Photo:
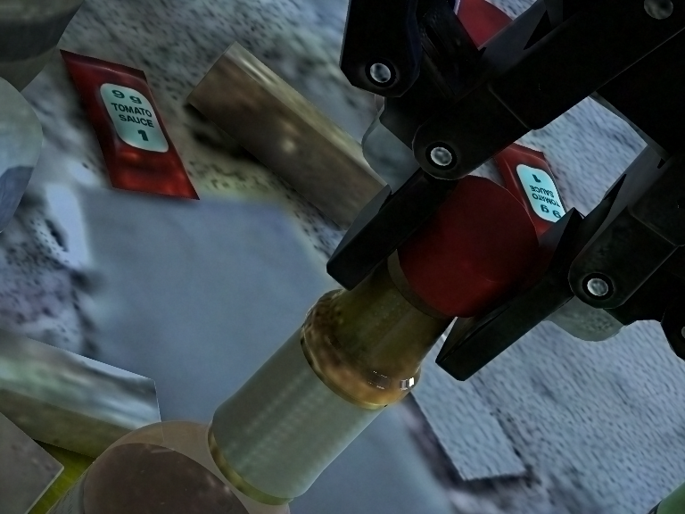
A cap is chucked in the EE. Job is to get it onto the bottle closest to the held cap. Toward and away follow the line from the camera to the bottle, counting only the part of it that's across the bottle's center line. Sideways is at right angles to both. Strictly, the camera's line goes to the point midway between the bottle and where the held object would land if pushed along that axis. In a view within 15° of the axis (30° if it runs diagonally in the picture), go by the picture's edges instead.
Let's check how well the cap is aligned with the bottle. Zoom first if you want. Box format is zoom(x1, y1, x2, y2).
zoom(330, 150, 520, 340)
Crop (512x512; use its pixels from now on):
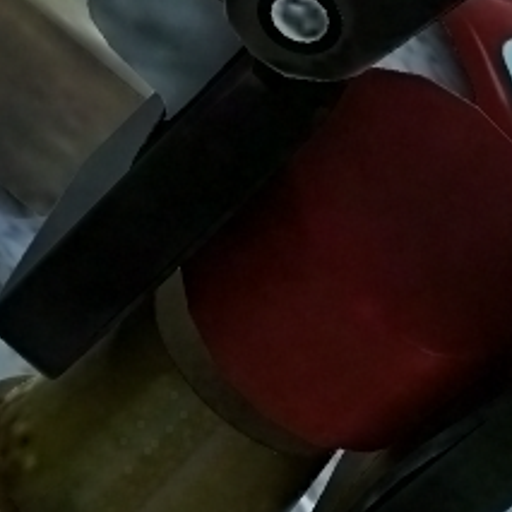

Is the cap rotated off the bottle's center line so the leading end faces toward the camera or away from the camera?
away

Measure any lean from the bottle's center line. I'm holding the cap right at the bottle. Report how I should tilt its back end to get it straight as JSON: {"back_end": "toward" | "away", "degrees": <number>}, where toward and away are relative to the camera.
{"back_end": "away", "degrees": 15}

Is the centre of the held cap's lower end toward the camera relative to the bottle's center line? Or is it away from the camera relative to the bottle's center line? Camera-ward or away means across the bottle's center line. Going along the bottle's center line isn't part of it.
toward

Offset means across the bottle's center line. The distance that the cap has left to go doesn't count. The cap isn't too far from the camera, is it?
No, it isn't.
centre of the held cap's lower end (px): [316, 309]
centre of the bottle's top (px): [251, 361]
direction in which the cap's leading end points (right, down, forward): [-0.51, 0.48, 0.72]
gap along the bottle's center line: 8 mm
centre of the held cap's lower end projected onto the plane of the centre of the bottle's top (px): [250, 377]
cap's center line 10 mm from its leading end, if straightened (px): [402, 221]
